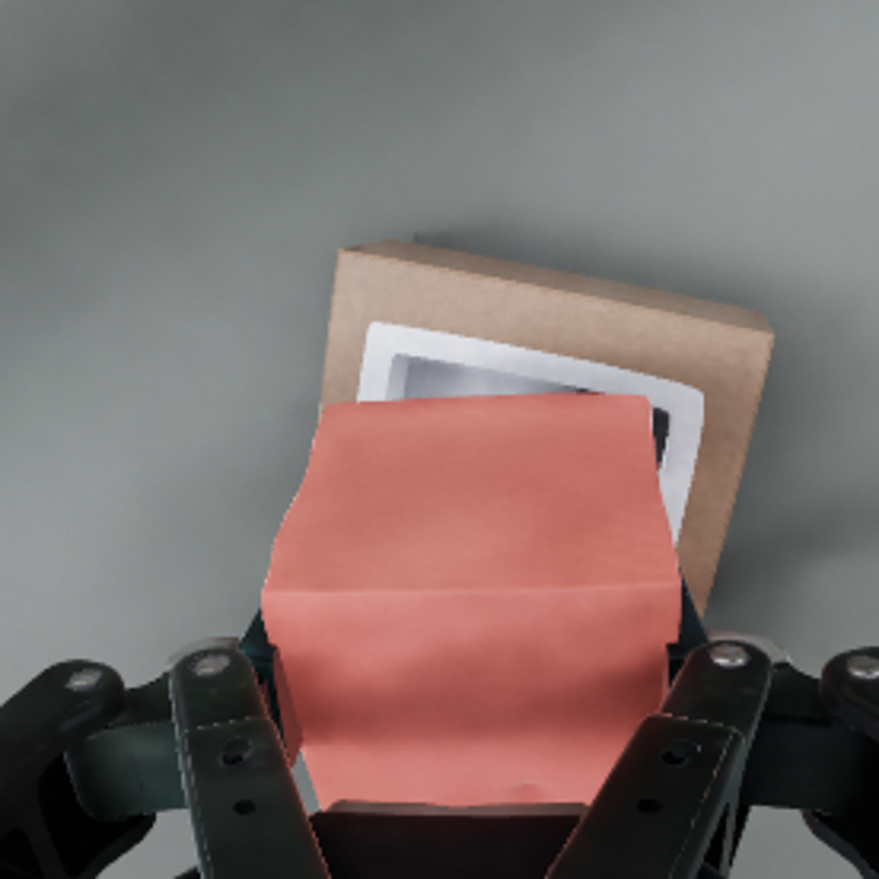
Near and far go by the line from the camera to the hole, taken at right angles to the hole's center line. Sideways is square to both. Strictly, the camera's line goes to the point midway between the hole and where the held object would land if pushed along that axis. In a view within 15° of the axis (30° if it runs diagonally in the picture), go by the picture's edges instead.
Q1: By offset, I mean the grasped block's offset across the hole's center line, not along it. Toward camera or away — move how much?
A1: 3.6 mm away from the camera.
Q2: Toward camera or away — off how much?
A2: 3.6 mm toward the camera.
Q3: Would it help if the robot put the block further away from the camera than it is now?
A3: Yes
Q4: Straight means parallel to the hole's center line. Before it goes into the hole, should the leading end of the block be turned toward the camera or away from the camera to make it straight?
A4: away
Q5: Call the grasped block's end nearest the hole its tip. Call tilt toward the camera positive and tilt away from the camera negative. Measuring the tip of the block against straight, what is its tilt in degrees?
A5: +7.1°
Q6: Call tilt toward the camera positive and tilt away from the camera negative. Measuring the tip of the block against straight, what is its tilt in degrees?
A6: +7.1°
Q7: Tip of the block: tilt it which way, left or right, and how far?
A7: 15.6° to the right
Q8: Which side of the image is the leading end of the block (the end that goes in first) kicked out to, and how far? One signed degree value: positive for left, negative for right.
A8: 15.6°
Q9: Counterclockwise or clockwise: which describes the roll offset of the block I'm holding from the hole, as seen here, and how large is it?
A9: Counterclockwise, 10.2°.
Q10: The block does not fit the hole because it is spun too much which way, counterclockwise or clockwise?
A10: counterclockwise
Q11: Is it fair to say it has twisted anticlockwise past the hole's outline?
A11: Yes
